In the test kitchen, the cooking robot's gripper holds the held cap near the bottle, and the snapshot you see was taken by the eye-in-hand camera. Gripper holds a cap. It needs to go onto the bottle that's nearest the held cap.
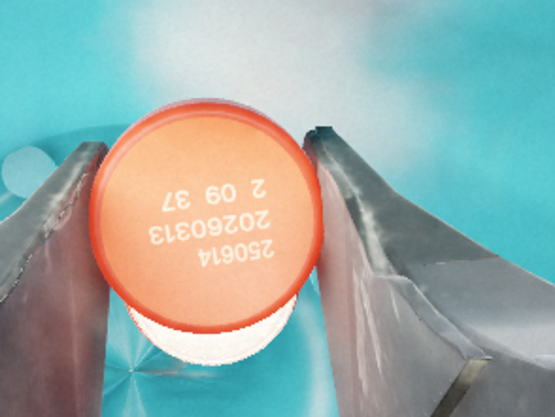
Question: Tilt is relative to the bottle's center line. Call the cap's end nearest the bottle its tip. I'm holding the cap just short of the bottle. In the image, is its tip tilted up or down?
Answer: Up
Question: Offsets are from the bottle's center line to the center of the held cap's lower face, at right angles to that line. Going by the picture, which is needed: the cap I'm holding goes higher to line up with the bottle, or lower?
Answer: lower
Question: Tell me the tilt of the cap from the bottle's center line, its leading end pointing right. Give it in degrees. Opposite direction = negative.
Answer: 0.1
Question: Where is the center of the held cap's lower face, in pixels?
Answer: (205, 209)
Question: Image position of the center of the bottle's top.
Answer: (211, 281)
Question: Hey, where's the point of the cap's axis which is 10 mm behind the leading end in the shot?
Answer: (206, 221)
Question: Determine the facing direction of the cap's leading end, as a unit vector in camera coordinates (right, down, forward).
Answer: [0.00, -0.16, 0.99]
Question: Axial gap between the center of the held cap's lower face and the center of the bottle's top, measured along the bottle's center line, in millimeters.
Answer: Hard to tell when looking along the axis: roughly 12 to 29 mm. A look from the side would help.
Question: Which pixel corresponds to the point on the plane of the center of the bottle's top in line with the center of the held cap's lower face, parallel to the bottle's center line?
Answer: (204, 204)
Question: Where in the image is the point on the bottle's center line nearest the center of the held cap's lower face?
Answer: (214, 300)
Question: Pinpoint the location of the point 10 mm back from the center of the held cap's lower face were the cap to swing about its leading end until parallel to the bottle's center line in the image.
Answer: (207, 212)
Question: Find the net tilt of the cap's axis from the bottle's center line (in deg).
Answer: 8.8°
